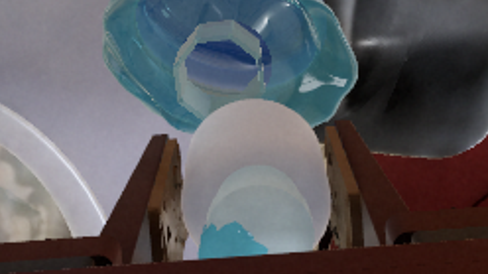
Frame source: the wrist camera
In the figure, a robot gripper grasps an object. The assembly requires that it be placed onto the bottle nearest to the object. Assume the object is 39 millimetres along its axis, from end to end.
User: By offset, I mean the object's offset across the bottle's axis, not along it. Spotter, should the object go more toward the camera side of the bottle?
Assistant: Yes

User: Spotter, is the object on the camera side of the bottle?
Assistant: No

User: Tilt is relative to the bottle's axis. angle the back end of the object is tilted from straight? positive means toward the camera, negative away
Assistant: -1.7°

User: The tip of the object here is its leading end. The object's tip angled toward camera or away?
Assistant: toward

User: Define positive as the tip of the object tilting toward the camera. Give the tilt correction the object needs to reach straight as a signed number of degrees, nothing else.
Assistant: -1.7

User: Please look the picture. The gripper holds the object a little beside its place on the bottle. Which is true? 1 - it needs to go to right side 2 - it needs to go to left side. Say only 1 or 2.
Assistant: 2
